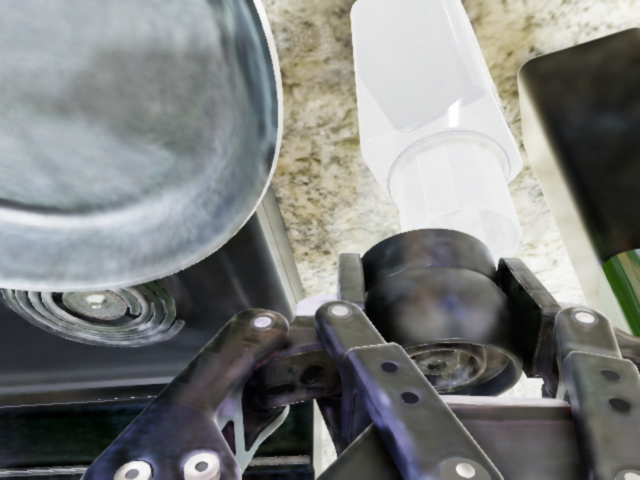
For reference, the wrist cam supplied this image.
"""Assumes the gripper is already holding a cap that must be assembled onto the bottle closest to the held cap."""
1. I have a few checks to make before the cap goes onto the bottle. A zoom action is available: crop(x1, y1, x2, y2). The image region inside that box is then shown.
crop(190, 90, 570, 470)
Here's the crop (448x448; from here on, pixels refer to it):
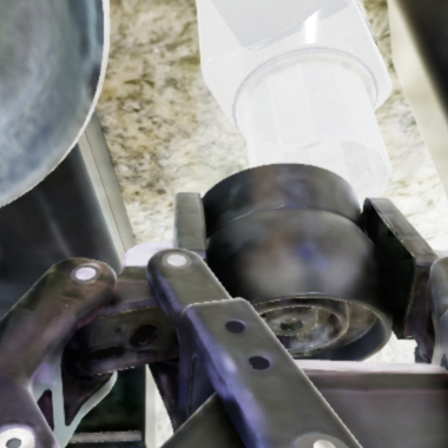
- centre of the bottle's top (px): x=321, y=182
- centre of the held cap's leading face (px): x=274, y=215
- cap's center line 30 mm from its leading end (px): x=289, y=308
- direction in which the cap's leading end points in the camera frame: [0.01, -0.76, 0.65]
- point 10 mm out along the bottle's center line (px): x=327, y=209

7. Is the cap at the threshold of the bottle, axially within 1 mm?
no
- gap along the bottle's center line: 11.6 mm
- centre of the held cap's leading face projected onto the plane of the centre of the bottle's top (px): x=269, y=184

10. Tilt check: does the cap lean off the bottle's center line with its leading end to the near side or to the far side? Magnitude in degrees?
far side, 1°

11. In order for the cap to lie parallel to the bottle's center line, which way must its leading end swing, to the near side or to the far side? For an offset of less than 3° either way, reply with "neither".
neither

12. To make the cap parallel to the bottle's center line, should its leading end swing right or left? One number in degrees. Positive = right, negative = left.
0
